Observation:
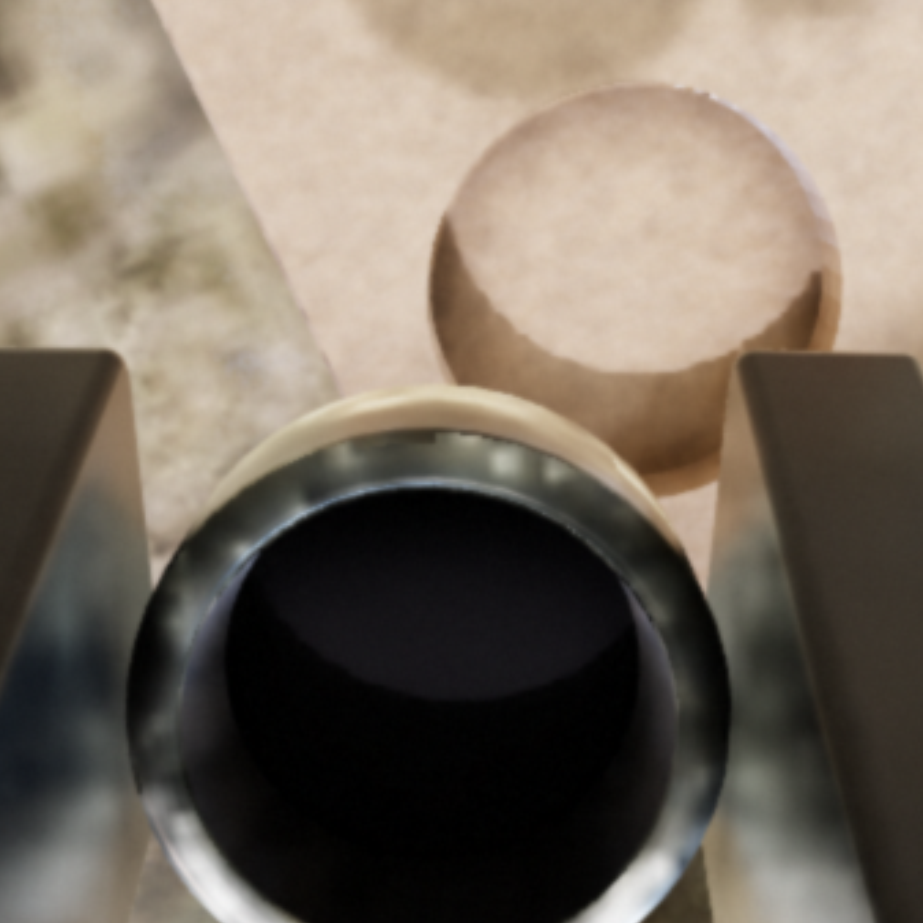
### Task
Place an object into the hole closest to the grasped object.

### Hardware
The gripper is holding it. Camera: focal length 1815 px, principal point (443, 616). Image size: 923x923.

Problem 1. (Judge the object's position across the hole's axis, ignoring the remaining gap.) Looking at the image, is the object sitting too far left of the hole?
Yes

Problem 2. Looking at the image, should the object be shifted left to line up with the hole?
No

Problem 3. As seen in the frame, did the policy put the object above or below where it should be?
Below
